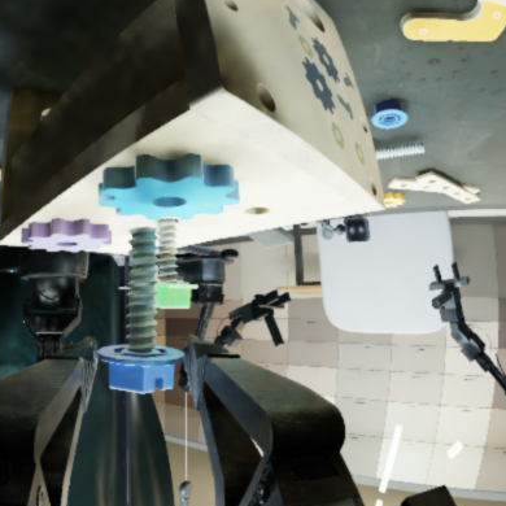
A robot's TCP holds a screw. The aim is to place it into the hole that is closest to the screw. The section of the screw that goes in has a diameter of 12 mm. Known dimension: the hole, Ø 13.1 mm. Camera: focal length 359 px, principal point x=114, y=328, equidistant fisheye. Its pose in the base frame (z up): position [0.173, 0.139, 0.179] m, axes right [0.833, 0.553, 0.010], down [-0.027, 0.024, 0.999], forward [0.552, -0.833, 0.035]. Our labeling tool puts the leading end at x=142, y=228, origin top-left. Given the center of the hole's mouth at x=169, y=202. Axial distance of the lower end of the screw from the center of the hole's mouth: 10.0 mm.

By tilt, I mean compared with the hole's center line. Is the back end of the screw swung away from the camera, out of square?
Yes
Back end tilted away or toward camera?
away
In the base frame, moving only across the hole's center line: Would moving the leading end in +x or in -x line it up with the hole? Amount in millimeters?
+x, 7.7 mm
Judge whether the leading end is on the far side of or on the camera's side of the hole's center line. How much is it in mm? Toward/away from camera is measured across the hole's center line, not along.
Far side, 0.2 mm
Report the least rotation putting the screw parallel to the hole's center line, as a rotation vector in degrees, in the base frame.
[-5, -1, 0]
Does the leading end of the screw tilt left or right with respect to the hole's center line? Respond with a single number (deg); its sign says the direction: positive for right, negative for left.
2
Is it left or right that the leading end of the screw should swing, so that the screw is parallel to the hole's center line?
Left
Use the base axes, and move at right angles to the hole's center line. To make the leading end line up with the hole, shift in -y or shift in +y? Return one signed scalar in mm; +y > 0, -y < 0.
6.9
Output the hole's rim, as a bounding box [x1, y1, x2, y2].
[151, 197, 186, 207]
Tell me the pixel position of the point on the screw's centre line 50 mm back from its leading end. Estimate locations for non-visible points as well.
x=139, y=359
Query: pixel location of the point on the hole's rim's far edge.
x=168, y=207
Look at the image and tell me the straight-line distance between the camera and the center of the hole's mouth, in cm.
13.9 cm
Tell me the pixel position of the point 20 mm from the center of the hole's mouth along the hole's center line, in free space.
x=171, y=253
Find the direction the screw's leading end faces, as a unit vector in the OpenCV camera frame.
[0.02, -0.99, -0.12]
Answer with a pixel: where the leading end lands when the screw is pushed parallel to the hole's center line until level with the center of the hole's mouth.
x=142, y=203
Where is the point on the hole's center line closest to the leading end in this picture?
x=170, y=227
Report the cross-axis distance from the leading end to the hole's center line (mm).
10.4 mm
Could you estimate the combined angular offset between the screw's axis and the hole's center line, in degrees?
5 deg
